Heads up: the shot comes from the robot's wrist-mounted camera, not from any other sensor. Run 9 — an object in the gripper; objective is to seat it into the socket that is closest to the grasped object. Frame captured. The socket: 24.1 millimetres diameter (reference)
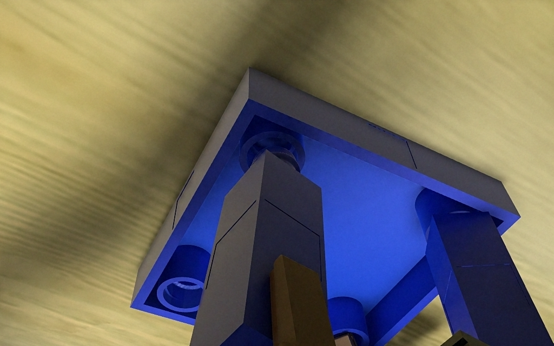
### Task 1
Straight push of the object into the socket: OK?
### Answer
No. Swing the object's tail end 4 degrees right and 9 degrees away from the camera, pivoting on its leading end. Move the object 1 mm left and 1 mm away from the camera. Then guide it straight in.
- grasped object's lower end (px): [274, 164]
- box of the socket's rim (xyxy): [246, 137, 298, 178]
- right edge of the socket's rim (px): [298, 157]
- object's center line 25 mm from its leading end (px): [272, 192]
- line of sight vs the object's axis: 28 degrees
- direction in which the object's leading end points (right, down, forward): [0.04, -0.49, 0.87]
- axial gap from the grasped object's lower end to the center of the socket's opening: 6 mm
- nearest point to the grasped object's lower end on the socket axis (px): [272, 166]
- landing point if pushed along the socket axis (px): [274, 156]
